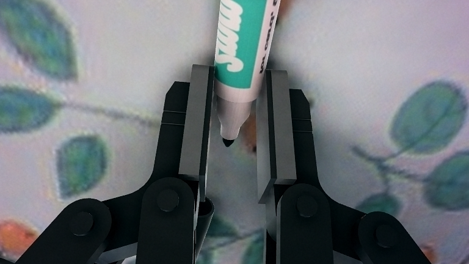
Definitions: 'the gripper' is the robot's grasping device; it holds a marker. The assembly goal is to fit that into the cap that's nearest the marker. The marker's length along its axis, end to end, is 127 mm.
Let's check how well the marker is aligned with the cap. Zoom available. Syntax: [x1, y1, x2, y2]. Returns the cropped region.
[120, 74, 310, 264]
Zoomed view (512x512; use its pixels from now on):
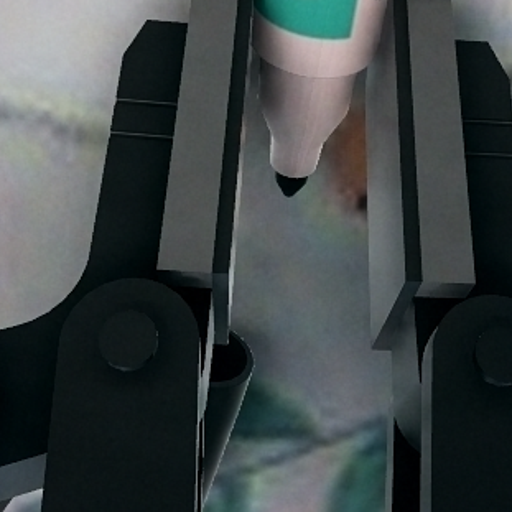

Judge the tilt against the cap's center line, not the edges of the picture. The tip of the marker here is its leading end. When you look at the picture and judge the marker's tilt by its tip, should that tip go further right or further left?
The tip should go further left.

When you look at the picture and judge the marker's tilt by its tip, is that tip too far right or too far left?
The tip is too far right.

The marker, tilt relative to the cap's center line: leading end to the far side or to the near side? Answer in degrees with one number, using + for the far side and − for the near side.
15

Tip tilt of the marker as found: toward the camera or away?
As found, the tip is tilted 15° away from the camera.

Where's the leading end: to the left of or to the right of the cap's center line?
Right

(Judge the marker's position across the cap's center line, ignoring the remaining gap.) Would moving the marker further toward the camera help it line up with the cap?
Yes
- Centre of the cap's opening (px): [206, 352]
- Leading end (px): [288, 193]
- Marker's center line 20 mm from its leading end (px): [306, 81]
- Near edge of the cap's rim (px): [197, 379]
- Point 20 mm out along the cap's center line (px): [238, 246]
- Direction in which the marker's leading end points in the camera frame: [-0.13, 0.74, 0.66]

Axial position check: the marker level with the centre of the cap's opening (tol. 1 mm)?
No
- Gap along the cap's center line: 29 mm
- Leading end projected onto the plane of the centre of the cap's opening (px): [238, 349]
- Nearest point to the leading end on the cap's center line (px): [255, 192]
